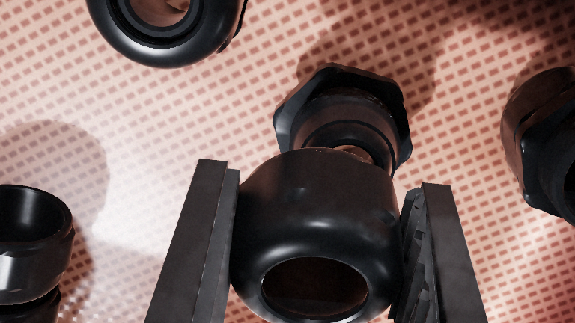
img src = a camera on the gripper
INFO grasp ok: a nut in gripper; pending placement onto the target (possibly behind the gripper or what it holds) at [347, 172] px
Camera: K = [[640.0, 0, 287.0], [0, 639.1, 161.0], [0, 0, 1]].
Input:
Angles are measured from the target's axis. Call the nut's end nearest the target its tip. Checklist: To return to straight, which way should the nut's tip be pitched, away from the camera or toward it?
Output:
The tip should be pitched 16° away from the camera.
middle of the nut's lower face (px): (318, 205)
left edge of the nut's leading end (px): (241, 206)
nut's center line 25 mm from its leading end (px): (314, 287)
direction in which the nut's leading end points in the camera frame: [0.06, -0.66, 0.75]
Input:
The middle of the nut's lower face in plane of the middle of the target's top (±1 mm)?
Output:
no
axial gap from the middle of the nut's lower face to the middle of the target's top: 18.4 mm
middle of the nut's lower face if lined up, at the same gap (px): (350, 205)
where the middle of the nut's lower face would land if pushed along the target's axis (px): (317, 172)
